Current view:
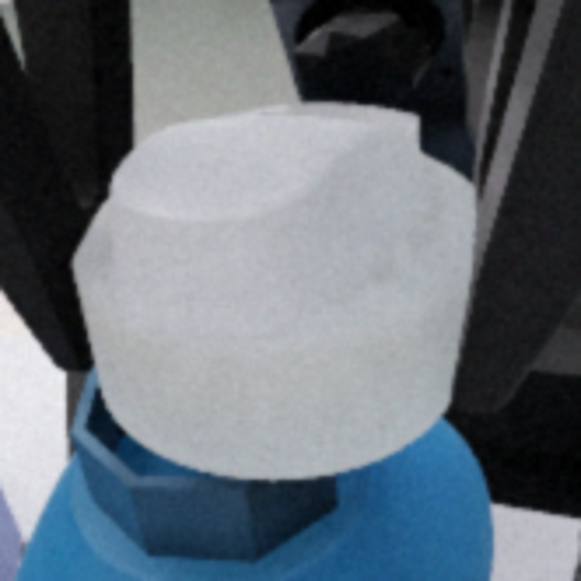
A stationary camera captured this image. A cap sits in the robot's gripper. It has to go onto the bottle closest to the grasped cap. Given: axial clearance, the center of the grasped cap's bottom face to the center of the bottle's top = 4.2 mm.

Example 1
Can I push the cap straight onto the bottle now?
Not yet. Tilt the cap's rear end 3.6° to the left, pivoting on its lower end. Shift the cap 6.7 mm to the left. Then slide it straight on.
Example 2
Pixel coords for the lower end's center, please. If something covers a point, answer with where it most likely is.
[266, 354]
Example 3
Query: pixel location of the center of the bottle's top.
[199, 395]
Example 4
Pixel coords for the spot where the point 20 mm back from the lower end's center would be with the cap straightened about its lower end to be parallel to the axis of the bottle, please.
[245, 159]
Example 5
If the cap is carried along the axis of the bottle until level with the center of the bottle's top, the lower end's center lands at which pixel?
[269, 387]
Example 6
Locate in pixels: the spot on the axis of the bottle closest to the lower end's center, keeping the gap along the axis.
[193, 363]
